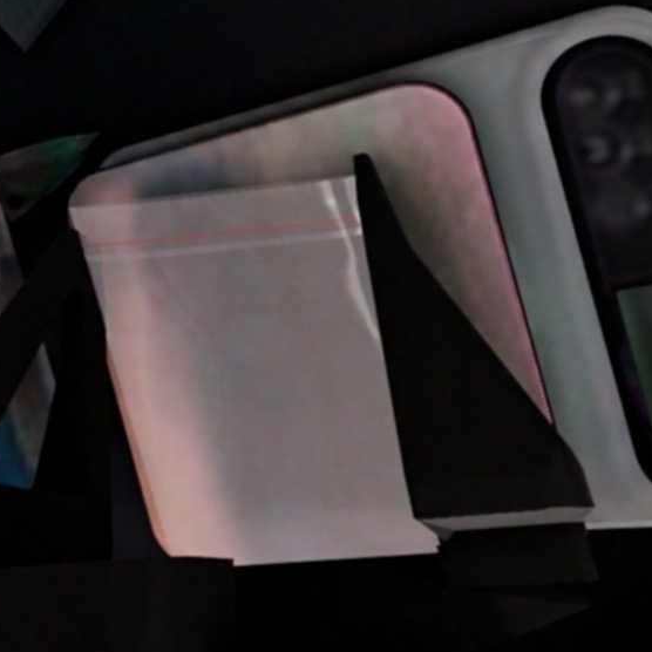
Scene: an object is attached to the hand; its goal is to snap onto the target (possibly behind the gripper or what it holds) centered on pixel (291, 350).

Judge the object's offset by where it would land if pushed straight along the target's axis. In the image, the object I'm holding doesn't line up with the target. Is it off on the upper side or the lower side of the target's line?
lower
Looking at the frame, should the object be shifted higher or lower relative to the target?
Higher
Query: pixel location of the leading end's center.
x=263, y=390
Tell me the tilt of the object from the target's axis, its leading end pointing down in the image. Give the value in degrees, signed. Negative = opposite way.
-1
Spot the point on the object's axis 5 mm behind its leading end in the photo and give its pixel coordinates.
x=258, y=400
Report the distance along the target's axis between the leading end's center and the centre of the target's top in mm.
16 mm
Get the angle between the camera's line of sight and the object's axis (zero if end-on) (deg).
32
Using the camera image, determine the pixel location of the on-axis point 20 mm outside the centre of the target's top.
x=270, y=384
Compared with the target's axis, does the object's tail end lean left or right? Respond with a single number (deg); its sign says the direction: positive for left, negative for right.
-4
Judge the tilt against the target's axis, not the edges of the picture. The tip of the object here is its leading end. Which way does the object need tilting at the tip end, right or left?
Right
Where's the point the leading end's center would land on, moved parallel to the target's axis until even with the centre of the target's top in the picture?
x=280, y=363
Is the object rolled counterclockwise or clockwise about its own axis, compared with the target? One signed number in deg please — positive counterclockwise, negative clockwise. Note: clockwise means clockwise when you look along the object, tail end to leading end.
-1
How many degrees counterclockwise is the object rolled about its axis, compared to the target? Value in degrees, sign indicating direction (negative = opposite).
-1
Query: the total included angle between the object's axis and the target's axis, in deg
5
